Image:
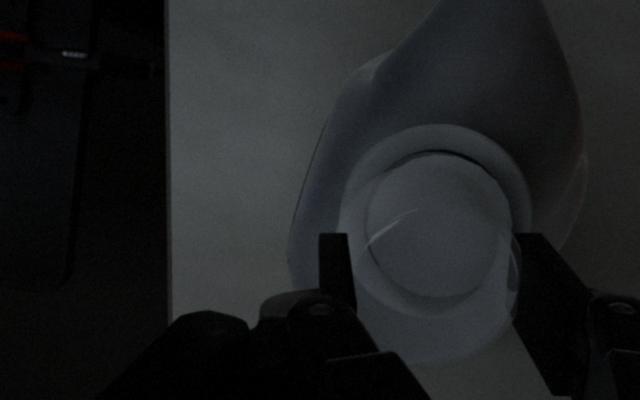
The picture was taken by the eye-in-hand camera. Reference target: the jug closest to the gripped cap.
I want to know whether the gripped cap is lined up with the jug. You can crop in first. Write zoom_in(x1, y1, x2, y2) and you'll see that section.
zoom_in(240, 90, 540, 390)
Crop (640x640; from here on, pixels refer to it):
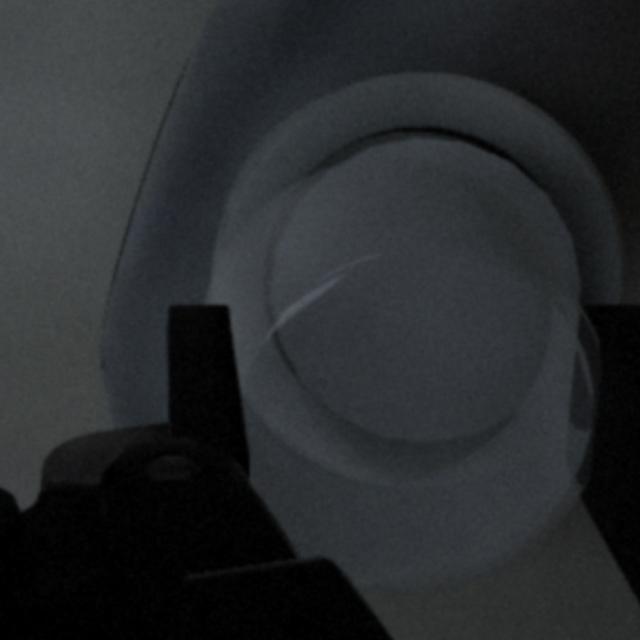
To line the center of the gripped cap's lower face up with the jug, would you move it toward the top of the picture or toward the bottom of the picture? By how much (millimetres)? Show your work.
Leading end at [379, 330], jug at [425, 291]
Gap along the axis ≈ 7.9 mm
Pushed straight on, it lands at [376, 322]
Its miss has a component of 32.4 px toward the bottom of the picture
Scale that way ≈ 7.6 px/mm
Offset = 32.4 / 7.6 = 4.3 mm
Answer: up, 4.3 mm
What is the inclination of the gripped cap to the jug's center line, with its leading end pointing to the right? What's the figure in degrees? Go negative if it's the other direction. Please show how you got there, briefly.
Leading end at [379, 330]
20 mm back along its center line: [405, 402]
If it were straight, that would be at [388, 354]
The difference has a component of 18.8 px to the right
At about 8.94 px/mm, that's 18.8 / 8.94 = 2.1 mm
Its rear end leans asin(2.1 / 20) = 6° that way, so its leading end points to the left
Answer: -6
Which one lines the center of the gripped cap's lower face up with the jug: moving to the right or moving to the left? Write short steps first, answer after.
Leading end at [379, 330], jug at [425, 291]
Gap along the axis ≈ 7.9 mm
Pushed straight on, it lands at [376, 322]
Its miss has a component of 47.8 px to the left
Scale that way ≈ 7.72 px/mm
Offset = 47.8 / 7.72 = 6.2 mm
Answer: right
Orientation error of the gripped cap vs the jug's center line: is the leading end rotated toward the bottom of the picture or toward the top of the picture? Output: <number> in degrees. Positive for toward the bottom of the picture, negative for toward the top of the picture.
-16
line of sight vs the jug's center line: 7 deg
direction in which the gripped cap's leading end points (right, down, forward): [-0.02, -0.34, 0.94]
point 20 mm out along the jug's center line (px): [438, 309]
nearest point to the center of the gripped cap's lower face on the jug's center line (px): [429, 297]
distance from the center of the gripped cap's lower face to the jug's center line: 7.5 mm
